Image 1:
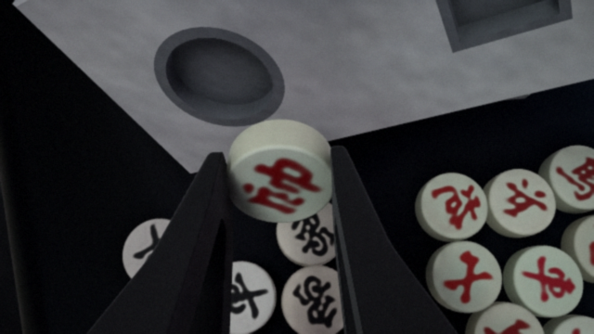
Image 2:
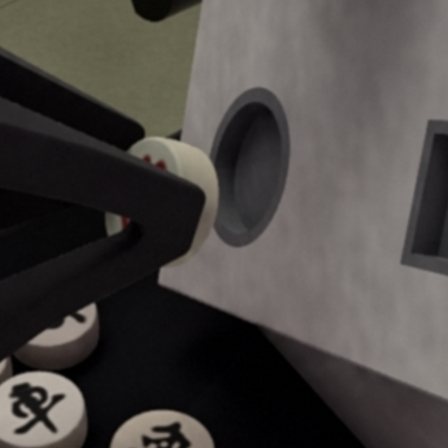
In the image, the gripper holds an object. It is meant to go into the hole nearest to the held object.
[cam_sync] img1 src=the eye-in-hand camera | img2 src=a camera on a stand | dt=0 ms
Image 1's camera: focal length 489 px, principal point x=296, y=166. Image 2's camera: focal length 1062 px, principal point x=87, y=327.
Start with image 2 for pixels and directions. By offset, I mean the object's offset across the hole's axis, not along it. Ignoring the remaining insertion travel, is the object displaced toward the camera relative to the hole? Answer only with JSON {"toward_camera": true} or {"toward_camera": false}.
{"toward_camera": true}
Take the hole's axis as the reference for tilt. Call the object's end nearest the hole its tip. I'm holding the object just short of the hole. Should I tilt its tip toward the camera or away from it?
Toward the camera.
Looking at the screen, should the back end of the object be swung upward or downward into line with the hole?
downward
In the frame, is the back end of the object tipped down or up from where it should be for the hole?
up
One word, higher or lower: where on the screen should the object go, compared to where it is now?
higher
